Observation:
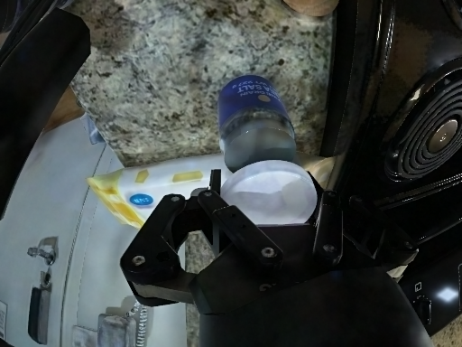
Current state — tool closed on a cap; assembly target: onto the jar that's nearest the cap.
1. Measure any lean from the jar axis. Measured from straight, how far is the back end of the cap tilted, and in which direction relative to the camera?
12°, toward the camera

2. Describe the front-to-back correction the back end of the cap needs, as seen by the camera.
Leaning away from the camera

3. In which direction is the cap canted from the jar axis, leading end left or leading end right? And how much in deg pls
0°

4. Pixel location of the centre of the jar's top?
(261, 156)

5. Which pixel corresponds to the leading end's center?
(266, 199)

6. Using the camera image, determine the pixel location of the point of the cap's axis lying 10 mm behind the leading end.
(268, 210)

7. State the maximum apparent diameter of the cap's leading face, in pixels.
97 px

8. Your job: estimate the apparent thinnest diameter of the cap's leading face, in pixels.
66 px

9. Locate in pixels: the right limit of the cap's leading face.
(313, 188)

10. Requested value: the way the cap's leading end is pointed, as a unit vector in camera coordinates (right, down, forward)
[-0.02, -0.63, 0.77]

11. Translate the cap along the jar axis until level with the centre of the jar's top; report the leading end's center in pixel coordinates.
(257, 157)

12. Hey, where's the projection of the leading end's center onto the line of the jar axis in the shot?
(270, 198)

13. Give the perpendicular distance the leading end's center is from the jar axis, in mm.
2.8 mm
